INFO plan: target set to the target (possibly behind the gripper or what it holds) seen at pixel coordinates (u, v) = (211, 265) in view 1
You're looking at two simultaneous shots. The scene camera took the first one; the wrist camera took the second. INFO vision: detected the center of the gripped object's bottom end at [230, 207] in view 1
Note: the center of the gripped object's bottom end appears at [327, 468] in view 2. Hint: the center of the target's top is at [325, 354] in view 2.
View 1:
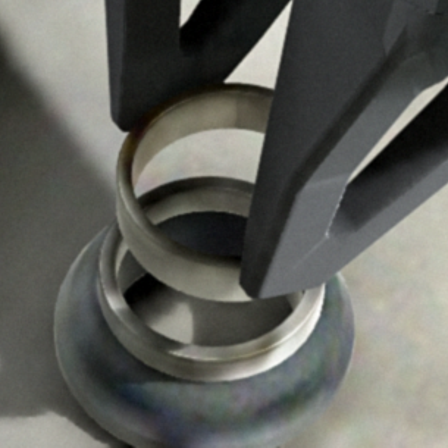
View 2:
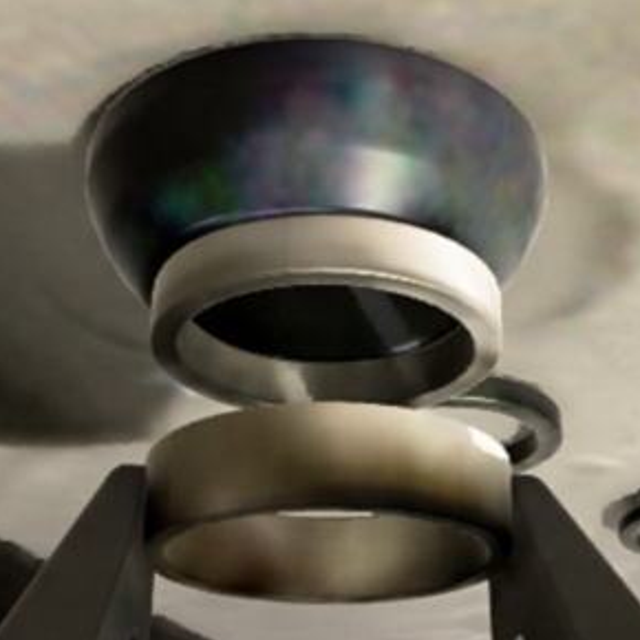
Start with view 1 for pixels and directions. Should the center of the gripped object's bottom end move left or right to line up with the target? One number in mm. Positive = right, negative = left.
-2.4
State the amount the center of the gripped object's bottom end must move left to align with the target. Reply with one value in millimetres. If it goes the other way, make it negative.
2.4
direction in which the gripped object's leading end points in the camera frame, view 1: [-0.02, 0.59, 0.80]
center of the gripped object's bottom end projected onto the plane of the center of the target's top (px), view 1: [228, 258]
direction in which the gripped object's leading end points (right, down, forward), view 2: [0.00, -0.92, 0.39]
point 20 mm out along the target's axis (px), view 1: [215, 187]
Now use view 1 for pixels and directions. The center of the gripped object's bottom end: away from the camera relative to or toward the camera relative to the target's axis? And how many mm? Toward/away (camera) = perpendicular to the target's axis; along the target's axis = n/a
1.4 mm away
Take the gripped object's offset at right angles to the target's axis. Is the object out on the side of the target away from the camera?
Yes
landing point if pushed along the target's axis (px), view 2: [329, 342]
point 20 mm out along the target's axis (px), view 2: [323, 547]
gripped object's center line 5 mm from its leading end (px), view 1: [231, 188]
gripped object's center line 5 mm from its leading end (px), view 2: [327, 519]
